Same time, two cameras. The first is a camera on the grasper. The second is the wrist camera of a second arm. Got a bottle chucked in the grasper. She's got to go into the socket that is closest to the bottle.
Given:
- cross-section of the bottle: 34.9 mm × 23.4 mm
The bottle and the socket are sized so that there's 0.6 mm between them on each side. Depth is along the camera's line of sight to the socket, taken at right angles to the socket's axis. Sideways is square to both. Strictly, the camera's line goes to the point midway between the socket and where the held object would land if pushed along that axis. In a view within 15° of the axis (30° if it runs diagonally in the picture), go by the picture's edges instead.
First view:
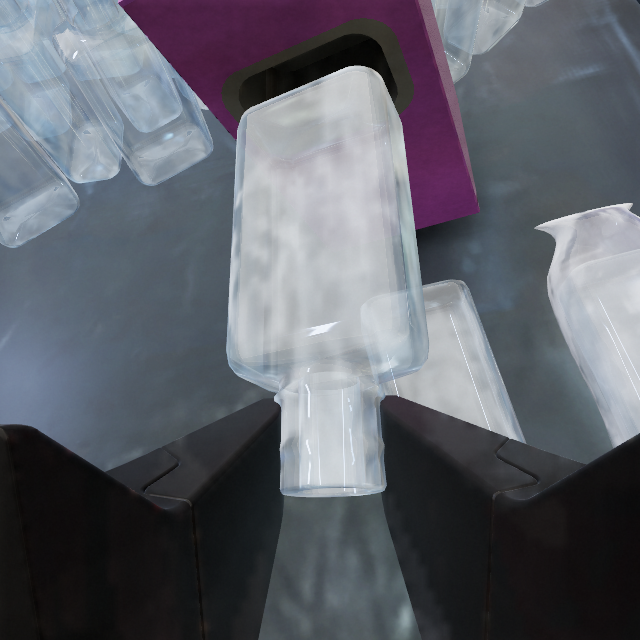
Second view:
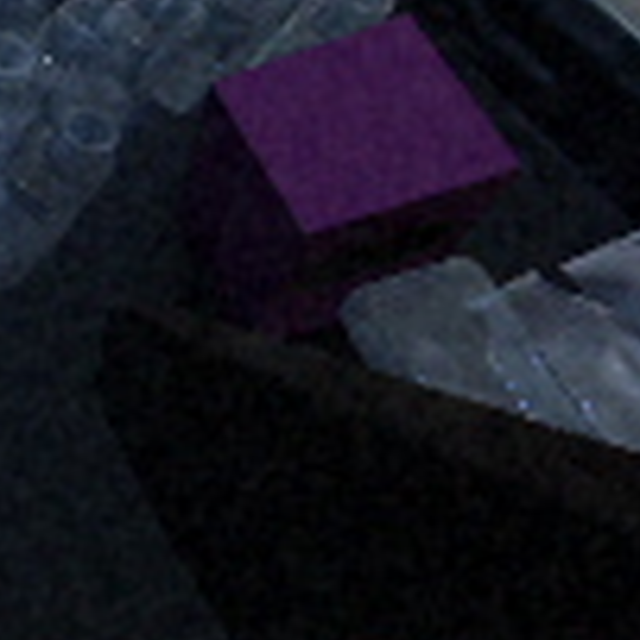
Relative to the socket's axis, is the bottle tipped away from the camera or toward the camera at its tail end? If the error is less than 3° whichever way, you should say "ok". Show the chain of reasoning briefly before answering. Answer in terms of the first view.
Leading end at (319, 119)
50 mm back along its center line: (326, 318)
If it were straight, that would be at (329, 319)
The difference has a component of 0.6 px toward the camera
At about 2.16 px/mm, that's 0.6 / 2.16 = 0.3 mm
Its tail end leans asin(0.3 / 50) = 0° that way
Answer: ok
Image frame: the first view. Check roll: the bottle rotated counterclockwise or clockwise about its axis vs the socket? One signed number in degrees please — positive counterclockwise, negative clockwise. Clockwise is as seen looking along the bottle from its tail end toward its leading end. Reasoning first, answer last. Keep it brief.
Across its leading end, its midline runs from (256, 144) to (390, 92)
Matched to the socket, that would run from (255, 143) to (390, 93)
So it's rolled about 1° counterclockwise
Answer: 1
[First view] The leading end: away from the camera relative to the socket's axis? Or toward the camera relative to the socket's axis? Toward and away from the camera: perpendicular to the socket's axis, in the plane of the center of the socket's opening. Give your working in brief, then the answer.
The first view: leading end at (319, 119), socket at (318, 96)
The second view: leading end at (401, 283), socket at (374, 255)
Let g be the gap along the axis, d the offset away from the first view's camera, and s the offset to the right in the first view
s ≈ 0.0 mm
In the first view it looks 4.8 mm out along the axis: 0.68 g + 0.74 d = 4.8
In the second view it looks 9.7 mm out along the axis: 0.97 g + 0.17 d + 0.16 s = 9.7
Solving: g = 10.6 mm, d = -3.2 mm
Answer: Toward
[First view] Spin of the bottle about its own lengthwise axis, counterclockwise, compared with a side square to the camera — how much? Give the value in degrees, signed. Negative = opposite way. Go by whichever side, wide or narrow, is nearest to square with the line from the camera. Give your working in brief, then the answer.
Across its leading end, its midline runs from (256, 144) to (390, 92)
Square to the camera, that would run from (245, 122) to (393, 116)
So it's rolled about 24° counterclockwise
Answer: 24
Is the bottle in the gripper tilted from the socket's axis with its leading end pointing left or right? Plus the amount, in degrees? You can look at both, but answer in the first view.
Right, 1°
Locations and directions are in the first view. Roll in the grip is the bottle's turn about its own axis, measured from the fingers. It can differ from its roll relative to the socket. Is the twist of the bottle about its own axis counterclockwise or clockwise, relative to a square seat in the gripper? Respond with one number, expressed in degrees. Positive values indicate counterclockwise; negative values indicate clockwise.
25
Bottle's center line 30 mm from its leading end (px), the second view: (465, 381)
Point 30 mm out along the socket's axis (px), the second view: (435, 350)
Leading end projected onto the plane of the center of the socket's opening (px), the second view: (380, 250)
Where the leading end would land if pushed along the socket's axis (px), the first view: (317, 86)
